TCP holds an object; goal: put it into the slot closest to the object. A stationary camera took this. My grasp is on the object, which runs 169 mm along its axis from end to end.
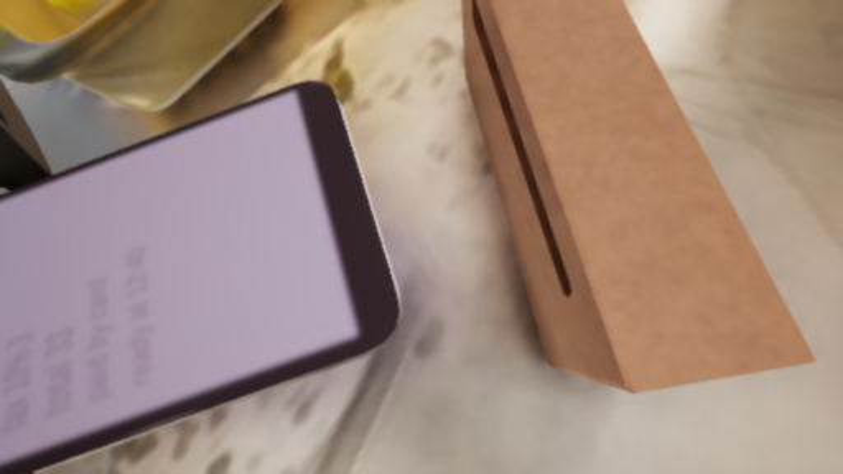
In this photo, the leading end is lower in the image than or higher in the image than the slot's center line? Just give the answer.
Lower
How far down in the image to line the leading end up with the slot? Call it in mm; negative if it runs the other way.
-5.2
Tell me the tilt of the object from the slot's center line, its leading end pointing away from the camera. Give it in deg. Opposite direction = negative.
5.6
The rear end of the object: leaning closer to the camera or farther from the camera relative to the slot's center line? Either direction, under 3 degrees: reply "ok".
Closer
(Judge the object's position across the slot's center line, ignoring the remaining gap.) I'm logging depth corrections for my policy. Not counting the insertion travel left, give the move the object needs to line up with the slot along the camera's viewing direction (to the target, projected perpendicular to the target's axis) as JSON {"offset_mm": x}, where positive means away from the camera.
{"offset_mm": -3.2}
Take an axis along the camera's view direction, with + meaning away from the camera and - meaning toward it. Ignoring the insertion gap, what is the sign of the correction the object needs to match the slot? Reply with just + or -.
-
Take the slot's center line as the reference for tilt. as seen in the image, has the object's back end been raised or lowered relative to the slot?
it's been lowered.
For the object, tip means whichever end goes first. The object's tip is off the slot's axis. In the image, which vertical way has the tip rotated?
Up
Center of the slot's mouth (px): [512, 127]
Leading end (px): [366, 187]
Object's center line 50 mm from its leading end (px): [176, 258]
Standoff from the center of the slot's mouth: 35.8 mm
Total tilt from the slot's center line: 8.3 degrees
